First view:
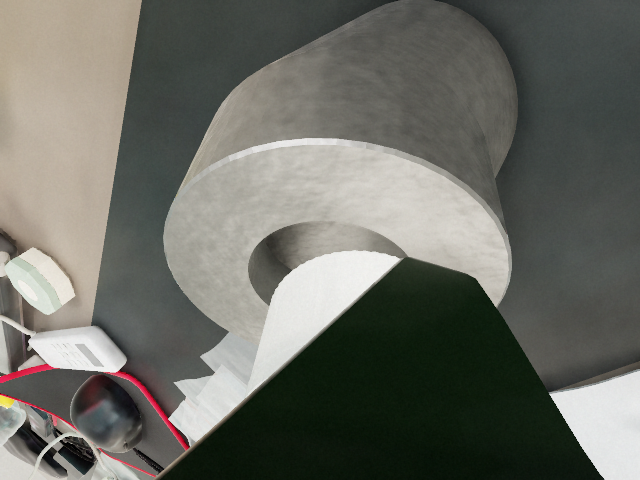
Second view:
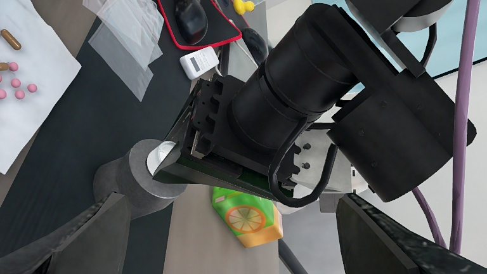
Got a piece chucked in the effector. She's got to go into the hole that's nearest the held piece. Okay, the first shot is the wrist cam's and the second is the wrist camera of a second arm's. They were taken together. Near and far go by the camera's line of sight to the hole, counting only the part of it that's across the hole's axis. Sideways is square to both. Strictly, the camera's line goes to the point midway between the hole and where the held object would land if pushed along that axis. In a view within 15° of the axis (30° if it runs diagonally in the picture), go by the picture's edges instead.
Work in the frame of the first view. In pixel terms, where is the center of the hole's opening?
(331, 282)

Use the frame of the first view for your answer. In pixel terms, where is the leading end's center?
(359, 314)

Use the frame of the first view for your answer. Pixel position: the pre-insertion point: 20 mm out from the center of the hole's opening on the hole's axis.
(320, 380)

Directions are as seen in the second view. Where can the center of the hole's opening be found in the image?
(160, 167)

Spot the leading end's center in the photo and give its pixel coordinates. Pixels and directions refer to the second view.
(160, 165)

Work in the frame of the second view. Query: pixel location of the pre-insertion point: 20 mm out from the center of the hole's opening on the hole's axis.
(171, 157)

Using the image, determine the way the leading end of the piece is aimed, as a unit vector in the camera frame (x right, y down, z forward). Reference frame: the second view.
[-0.64, 0.43, 0.64]

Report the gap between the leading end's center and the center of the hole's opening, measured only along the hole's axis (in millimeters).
8.8 mm

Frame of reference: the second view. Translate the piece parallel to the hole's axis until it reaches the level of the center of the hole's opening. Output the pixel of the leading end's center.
(156, 170)

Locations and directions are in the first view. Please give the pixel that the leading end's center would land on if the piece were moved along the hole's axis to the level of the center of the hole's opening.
(362, 274)

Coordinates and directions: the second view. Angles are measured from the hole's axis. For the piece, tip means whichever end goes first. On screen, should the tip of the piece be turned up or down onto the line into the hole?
down

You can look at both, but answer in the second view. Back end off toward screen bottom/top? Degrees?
Toward screen bottom, 5°

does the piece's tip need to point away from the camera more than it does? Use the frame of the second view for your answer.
no

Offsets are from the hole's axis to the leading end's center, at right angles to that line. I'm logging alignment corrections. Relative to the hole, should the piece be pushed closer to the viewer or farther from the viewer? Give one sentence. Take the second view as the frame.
It should be pushed farther from the viewer.

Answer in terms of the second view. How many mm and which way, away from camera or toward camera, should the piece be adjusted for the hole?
6.4 mm away from the camera.
